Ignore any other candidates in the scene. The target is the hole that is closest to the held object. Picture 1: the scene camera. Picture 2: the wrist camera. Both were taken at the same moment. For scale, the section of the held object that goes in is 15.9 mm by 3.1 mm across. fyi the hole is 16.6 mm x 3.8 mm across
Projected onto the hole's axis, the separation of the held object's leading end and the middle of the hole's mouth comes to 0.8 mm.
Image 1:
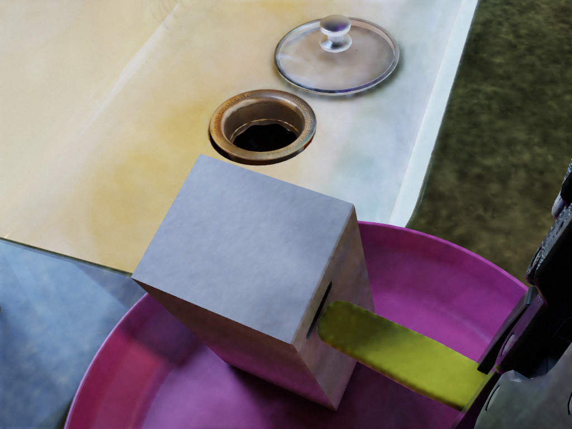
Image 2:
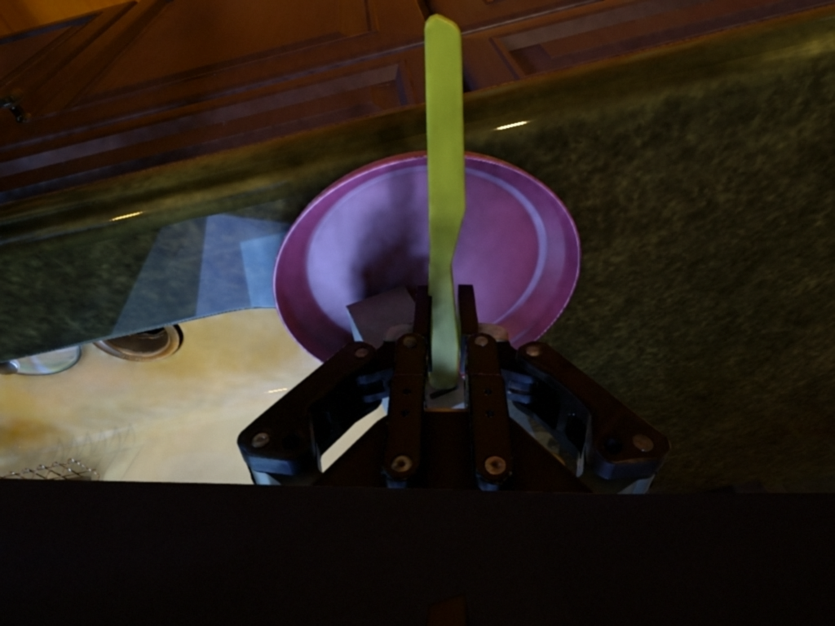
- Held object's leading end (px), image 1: x=322, y=314
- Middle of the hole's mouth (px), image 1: x=319, y=310
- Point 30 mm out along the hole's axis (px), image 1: x=430, y=353
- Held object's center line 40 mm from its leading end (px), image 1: x=466, y=386
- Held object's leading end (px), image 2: x=443, y=387
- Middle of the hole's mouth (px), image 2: x=444, y=391
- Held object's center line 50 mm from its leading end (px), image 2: x=442, y=315
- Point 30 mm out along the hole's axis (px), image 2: x=442, y=356
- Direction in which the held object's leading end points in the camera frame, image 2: [0.05, 0.76, 0.64]
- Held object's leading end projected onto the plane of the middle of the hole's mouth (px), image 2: x=443, y=388
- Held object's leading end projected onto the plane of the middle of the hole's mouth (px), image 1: x=319, y=313
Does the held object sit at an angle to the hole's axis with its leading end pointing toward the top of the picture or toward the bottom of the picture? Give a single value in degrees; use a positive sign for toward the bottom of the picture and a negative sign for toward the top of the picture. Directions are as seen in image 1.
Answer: -5
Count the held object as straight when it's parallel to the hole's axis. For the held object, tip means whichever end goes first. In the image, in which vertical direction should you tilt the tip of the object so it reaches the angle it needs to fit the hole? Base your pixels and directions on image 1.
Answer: Down
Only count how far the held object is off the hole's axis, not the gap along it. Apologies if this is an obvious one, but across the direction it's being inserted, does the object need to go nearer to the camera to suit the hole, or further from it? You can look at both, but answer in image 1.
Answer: nearer
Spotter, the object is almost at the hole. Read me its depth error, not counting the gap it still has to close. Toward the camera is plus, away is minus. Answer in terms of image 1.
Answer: -1.5 mm
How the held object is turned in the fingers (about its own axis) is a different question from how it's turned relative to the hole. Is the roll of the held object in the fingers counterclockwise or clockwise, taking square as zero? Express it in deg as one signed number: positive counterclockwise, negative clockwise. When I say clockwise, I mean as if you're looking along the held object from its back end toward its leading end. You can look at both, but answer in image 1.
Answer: 1
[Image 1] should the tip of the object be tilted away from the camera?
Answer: yes
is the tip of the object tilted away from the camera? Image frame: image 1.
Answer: no
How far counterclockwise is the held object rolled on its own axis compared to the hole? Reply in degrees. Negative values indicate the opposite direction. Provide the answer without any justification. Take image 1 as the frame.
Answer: -24
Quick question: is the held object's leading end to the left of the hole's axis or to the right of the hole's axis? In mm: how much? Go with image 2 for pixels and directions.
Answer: Left, 0.2 mm
